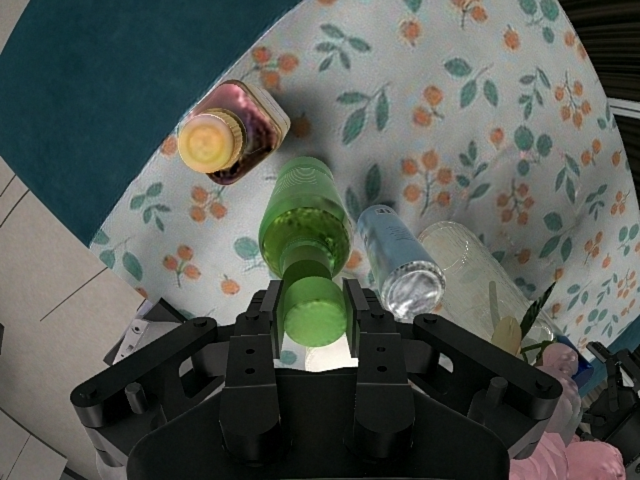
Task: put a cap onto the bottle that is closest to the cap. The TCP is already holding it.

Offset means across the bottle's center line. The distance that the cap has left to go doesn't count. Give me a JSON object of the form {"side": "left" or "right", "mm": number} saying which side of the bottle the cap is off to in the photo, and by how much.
{"side": "right", "mm": 3.1}
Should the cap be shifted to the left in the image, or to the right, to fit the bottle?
It should be shifted to the left.
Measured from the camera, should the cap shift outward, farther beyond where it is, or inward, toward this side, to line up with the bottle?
Inward
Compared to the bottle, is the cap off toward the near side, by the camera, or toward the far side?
Toward the far side, 2.5 mm.
